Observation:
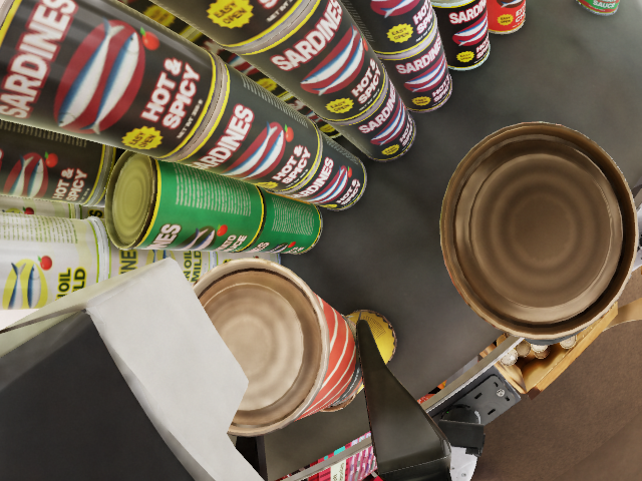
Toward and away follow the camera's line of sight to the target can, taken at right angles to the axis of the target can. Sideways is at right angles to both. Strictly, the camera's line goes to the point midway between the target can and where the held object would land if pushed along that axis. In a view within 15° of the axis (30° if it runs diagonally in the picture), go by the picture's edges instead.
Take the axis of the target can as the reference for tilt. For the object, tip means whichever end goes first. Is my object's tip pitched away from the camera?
Yes.

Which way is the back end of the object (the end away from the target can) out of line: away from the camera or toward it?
Toward it

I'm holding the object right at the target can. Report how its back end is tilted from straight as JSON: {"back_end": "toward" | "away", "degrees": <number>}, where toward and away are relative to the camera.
{"back_end": "toward", "degrees": 20}

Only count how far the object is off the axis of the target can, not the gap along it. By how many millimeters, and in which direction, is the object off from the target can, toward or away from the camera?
18.9 mm toward the camera

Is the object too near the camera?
Yes

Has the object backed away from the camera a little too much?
No

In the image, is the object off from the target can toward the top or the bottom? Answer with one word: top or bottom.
top

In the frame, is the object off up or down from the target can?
up

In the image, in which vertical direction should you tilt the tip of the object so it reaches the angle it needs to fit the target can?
Up

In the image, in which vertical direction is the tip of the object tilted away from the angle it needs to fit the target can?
Down

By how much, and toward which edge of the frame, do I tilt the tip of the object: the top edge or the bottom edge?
9° toward the top edge
